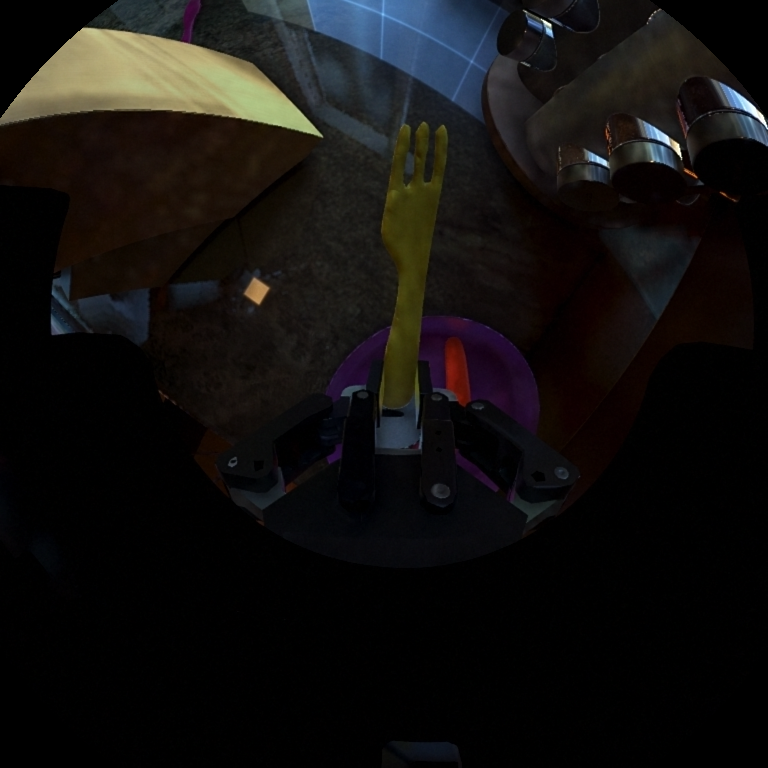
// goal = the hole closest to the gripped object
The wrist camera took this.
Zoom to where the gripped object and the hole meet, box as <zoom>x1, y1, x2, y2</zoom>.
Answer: <zoom>340, 290, 500, 450</zoom>
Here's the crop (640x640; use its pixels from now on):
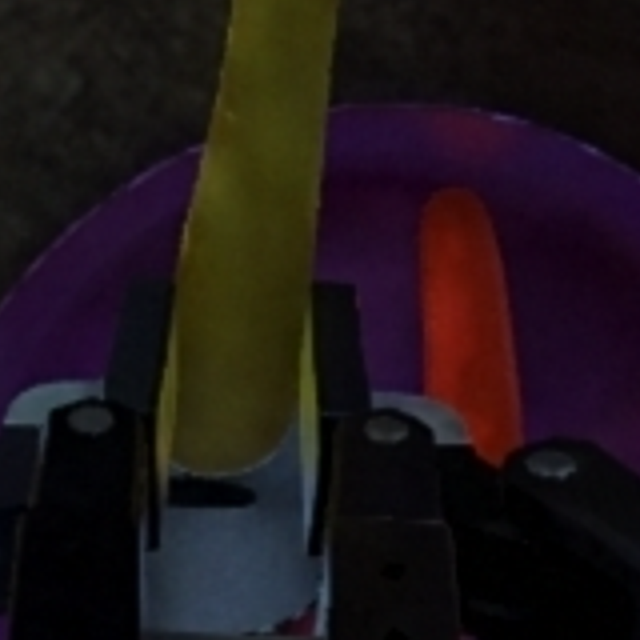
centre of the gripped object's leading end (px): [215, 472]
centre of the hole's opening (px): [186, 492]
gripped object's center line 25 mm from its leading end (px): [227, 362]
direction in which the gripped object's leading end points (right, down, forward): [-0.05, 0.71, 0.71]
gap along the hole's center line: 5.9 mm
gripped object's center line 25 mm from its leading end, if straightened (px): [245, 365]
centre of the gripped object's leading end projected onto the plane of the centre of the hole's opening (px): [209, 495]

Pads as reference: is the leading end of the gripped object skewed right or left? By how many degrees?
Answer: left, 3°

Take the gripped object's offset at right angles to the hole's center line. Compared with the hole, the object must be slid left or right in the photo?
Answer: Left

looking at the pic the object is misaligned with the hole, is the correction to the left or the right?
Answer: to the left

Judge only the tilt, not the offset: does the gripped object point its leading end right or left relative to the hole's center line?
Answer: right
